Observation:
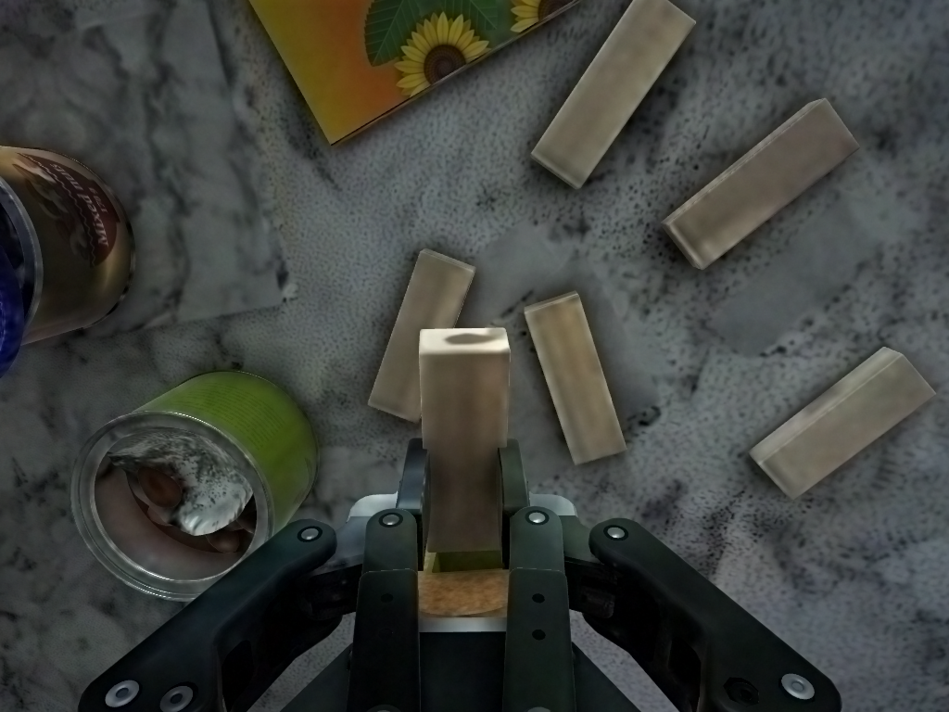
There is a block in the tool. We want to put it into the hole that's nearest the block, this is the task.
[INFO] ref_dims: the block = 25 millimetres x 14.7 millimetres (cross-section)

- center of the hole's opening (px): (469, 558)
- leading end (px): (464, 536)
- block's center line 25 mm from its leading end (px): (464, 478)
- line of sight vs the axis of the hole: 59 degrees
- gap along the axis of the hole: 14.7 mm
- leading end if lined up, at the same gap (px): (464, 521)
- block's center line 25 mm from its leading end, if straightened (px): (454, 467)
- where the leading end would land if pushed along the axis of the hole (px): (469, 574)
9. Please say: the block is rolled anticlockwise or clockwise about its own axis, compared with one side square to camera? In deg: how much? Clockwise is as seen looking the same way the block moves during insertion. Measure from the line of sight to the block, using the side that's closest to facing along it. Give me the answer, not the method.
2 degrees anticlockwise
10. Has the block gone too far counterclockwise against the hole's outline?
Yes
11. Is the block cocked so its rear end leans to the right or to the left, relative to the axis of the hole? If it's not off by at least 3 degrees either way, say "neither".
right
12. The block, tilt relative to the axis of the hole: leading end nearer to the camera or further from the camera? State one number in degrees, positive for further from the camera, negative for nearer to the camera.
16
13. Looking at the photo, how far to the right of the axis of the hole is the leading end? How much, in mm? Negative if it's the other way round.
-0.8
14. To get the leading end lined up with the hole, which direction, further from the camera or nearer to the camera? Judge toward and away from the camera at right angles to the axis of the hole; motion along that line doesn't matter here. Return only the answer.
further
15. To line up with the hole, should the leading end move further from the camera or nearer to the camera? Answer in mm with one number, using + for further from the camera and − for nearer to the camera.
10.1
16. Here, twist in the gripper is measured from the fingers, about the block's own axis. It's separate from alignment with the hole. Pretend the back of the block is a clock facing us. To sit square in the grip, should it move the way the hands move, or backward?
It should move the way the hands move, 3°.
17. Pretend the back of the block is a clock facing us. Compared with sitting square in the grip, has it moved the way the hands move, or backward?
It has moved backward, 3°.
